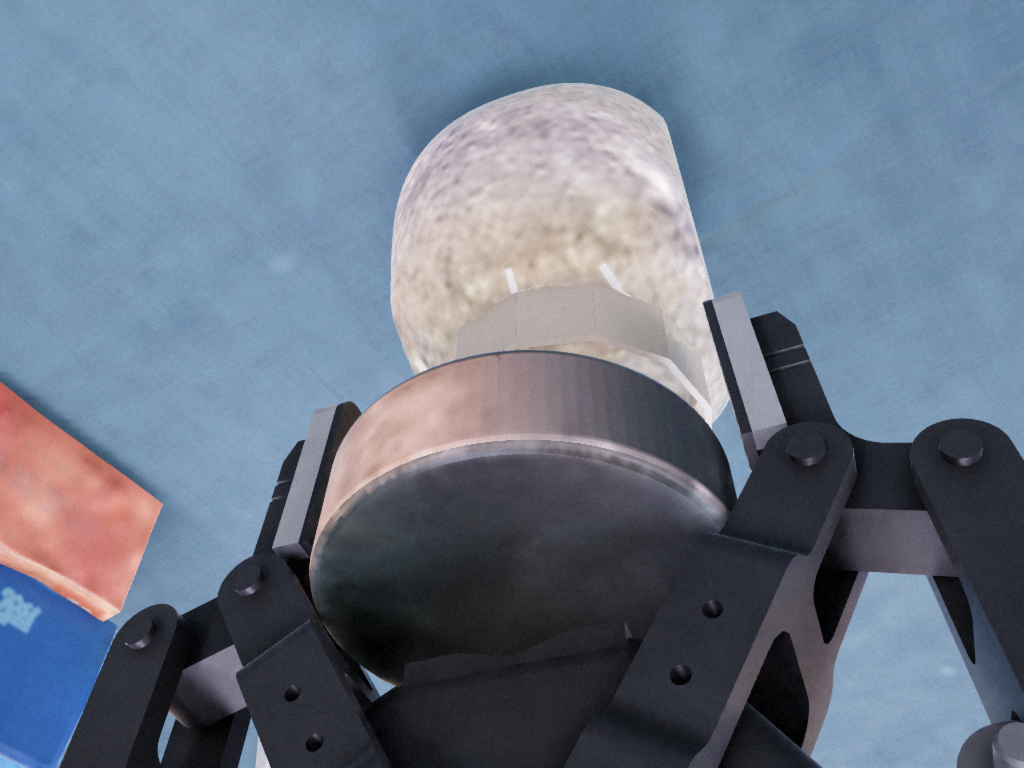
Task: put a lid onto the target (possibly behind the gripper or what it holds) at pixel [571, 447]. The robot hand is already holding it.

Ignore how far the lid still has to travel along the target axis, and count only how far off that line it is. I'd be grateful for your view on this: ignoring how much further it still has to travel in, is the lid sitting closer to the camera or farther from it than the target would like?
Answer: closer
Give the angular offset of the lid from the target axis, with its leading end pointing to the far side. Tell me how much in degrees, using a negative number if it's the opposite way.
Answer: 1
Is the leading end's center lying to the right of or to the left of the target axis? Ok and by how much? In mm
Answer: Left, 7.7 mm
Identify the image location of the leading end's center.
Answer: [530, 502]
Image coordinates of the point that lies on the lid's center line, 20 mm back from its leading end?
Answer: [529, 602]
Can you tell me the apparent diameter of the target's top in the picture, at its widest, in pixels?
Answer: 283 px
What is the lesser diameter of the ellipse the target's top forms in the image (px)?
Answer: 203 px
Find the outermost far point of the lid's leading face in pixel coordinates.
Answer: [535, 621]
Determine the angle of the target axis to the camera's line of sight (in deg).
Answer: 44°
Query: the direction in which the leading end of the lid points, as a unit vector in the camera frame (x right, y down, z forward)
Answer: [0.02, -0.64, 0.77]
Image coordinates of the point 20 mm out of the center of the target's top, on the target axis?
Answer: [574, 521]
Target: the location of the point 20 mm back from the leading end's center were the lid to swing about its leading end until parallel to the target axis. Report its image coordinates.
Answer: [529, 602]
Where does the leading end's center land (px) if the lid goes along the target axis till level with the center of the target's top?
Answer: [531, 376]
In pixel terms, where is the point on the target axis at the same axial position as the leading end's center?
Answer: [576, 575]
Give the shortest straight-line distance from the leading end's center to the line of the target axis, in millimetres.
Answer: 20.9 mm
